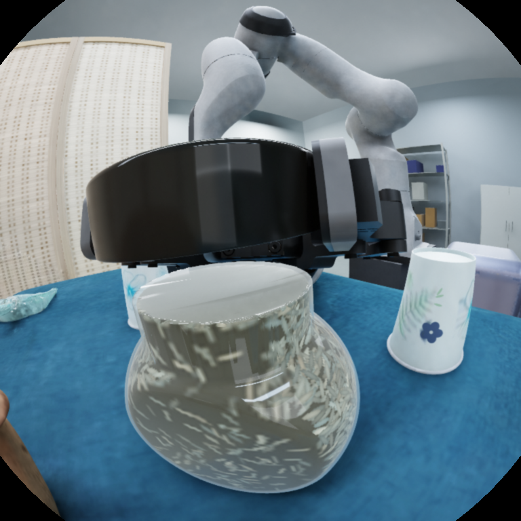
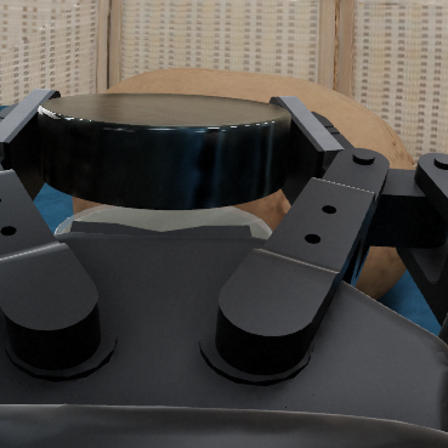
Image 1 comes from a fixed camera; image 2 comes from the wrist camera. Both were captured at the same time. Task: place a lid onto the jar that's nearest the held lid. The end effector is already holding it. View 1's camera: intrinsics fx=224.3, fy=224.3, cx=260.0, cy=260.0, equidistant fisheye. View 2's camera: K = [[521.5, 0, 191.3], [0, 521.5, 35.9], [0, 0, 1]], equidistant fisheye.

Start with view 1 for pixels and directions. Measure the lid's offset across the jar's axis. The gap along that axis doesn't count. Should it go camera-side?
No.
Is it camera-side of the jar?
Yes.
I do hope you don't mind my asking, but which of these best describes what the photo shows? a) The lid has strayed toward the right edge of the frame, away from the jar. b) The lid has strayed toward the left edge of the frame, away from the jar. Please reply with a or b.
b
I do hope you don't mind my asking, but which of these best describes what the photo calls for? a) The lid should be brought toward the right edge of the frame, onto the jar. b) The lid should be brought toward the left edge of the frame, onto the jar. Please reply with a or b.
a
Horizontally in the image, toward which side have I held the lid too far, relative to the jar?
The left.
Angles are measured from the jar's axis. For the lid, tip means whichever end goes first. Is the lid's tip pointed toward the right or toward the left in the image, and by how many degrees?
Toward the right, 2°
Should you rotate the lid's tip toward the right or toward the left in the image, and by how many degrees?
Toward the left, 2°
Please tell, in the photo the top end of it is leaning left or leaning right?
left
